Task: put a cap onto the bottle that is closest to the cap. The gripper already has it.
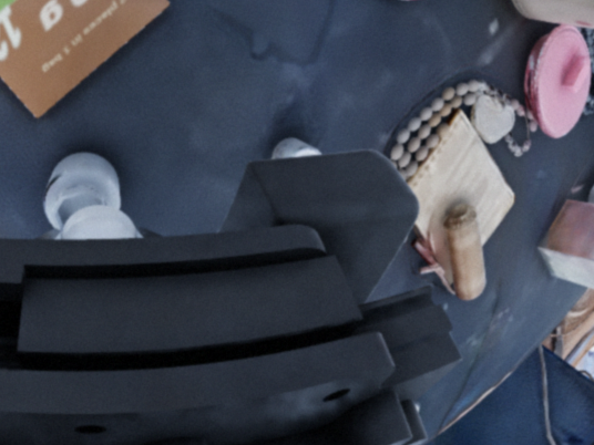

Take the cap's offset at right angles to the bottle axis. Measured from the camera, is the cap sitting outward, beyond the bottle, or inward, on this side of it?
Outward

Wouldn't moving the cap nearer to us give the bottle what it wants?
Yes
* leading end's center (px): (99,237)
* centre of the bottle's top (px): (79,217)
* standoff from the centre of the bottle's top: 13 mm
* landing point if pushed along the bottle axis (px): (99,223)
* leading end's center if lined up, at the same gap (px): (78,231)
